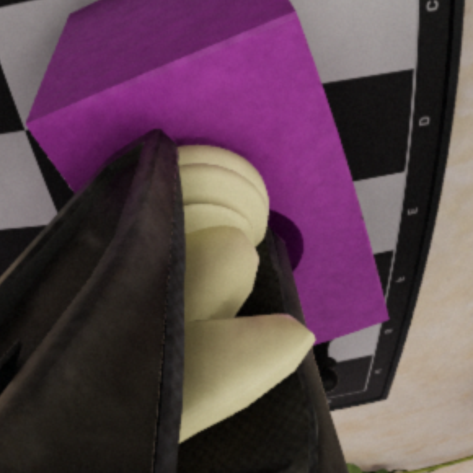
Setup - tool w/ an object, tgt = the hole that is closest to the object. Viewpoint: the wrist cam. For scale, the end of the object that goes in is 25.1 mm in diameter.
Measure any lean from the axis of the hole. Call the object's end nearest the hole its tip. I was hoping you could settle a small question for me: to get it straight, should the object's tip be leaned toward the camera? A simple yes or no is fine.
Yes
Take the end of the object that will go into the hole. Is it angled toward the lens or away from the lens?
Away from the lens
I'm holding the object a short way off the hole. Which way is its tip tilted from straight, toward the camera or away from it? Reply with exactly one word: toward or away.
away
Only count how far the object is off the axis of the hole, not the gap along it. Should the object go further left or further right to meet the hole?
right
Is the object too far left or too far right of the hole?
left
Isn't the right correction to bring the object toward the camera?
No
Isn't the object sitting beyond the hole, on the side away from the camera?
No
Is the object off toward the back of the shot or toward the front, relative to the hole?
Toward the front
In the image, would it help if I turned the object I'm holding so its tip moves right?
Yes
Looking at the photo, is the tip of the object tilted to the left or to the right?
To the left.
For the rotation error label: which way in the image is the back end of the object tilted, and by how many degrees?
Right, 2°
